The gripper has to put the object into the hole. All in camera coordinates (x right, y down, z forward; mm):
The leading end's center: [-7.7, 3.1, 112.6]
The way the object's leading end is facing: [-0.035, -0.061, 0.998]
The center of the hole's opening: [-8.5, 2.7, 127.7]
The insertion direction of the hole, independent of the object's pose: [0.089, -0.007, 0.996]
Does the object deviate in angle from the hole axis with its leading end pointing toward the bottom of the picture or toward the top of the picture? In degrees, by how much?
up, 3 deg
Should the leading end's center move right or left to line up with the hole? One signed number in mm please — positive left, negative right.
2.1
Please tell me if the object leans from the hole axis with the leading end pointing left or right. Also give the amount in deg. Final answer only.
left, 7 deg
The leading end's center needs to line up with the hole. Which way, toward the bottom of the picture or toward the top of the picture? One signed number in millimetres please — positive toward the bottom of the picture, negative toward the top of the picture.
-0.2
